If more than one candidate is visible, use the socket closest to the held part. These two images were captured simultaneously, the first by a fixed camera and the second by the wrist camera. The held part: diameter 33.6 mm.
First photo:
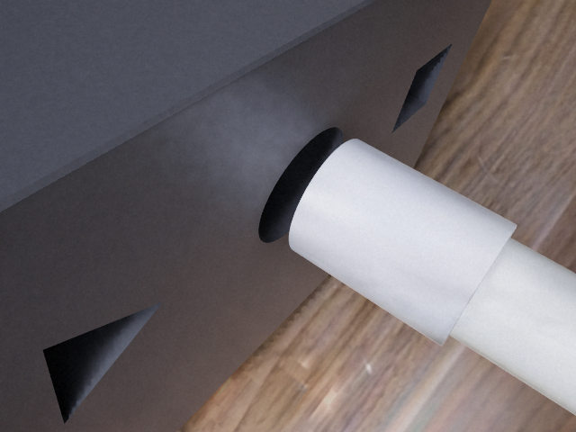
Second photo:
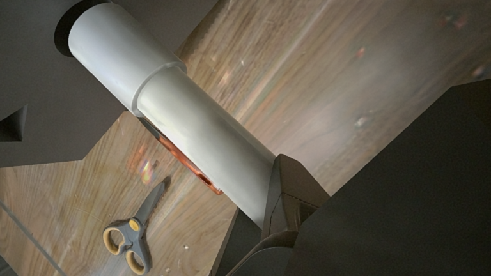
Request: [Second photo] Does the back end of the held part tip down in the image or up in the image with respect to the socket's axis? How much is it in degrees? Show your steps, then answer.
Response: Leading end at (100, 33)
50 mm back along its center line: (169, 98)
If it were straight, that would be at (170, 100)
The difference has a component of 0.9 px up in the image
At about 2.13 px/mm, that's 0.9 / 2.13 = 0.4 mm
Its back end leans asin(0.4 / 50) = 0° that way
Final answer: 0 degrees
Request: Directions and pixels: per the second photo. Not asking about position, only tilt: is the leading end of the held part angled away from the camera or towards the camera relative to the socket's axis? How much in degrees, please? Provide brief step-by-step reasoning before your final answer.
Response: Leading end at (100, 33)
50 mm back along its center line: (169, 98)
If it were straight, that would be at (170, 100)
The difference has a component of 2.5 px towards the camera
At about 0.78 px/mm, that's 2.5 / 0.78 = 3.2 mm
Its back end leans asin(3.2 / 50) = 4° that way, so its leading end points away from the camera
Final answer: away, 4 degrees
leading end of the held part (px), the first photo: (326, 195)
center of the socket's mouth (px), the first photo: (302, 186)
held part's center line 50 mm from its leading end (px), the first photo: (502, 300)
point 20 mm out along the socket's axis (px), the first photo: (365, 229)
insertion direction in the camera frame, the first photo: [-0.78, -0.55, 0.31]
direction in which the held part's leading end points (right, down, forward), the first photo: [-0.80, -0.50, 0.34]
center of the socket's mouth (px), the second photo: (88, 29)
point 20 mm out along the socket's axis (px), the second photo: (115, 55)
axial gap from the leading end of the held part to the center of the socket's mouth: 6.2 mm
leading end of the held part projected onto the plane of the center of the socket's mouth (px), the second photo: (92, 25)
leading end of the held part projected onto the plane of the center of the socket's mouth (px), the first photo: (307, 183)
